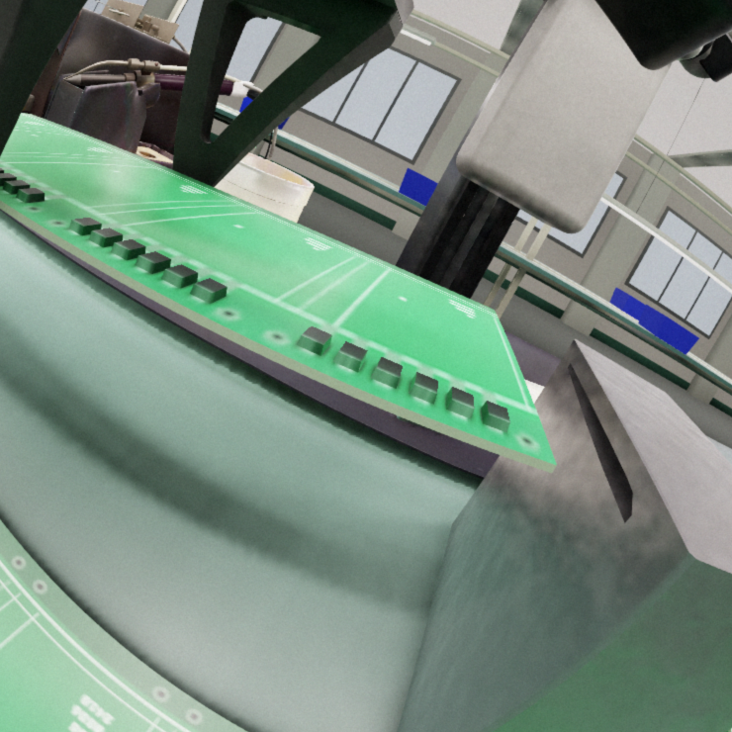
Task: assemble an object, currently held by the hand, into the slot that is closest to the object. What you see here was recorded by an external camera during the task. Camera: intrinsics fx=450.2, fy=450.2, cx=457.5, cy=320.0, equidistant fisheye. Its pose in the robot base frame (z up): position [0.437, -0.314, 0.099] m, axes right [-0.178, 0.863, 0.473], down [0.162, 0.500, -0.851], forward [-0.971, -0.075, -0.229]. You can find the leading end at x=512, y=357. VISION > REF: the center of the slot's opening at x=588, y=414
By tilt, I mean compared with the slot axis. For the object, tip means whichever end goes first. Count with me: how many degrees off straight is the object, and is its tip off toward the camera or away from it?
8.2 degrees, away from the camera.
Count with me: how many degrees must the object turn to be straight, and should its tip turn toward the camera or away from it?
8.2 degrees, toward the camera.
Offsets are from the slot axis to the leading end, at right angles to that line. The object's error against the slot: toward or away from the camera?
Toward
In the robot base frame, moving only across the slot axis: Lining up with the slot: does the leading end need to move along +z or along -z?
-z
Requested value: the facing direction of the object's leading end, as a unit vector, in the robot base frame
[-0.21, 0.98, 0.06]
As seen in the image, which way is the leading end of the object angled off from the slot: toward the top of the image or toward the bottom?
top
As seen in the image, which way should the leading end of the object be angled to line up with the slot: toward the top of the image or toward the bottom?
bottom
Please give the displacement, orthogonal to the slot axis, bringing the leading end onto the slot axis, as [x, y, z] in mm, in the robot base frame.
[-5.6, -0.3, -4.3]
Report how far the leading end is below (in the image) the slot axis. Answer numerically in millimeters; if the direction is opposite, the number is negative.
-2.7
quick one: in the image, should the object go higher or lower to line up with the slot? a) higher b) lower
b
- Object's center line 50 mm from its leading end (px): x=280, y=255
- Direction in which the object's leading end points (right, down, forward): [0.91, 0.40, 0.12]
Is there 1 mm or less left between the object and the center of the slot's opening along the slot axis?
No
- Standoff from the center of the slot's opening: 22.0 mm
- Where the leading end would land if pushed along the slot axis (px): x=603, y=408
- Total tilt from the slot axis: 10.1°
